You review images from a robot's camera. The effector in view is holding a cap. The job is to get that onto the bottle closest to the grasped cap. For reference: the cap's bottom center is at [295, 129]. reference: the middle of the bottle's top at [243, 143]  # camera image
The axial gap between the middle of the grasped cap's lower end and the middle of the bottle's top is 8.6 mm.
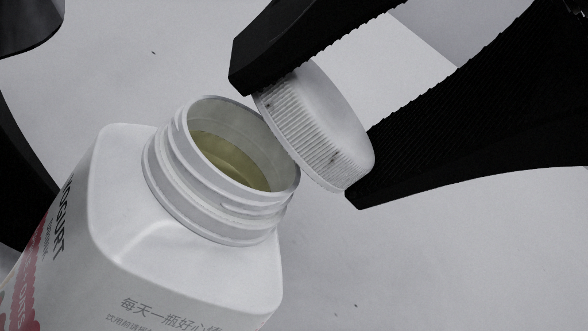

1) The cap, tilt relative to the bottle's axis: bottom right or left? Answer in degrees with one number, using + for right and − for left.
-14.8
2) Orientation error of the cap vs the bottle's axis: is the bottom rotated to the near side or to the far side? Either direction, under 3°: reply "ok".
near side
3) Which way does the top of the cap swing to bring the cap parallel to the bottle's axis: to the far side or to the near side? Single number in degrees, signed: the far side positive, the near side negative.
-12.8
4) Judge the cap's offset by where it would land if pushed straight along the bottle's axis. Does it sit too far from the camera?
Yes.
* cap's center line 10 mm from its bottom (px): [326, 106]
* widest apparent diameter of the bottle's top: 140 px
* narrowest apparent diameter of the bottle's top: 72 px
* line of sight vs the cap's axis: 75.2°
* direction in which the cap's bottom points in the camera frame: [-0.78, 0.57, 0.28]
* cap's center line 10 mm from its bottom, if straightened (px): [317, 102]
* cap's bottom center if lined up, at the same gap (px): [261, 119]
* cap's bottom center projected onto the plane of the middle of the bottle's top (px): [277, 152]
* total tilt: 19.5°
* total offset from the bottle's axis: 10.9 mm
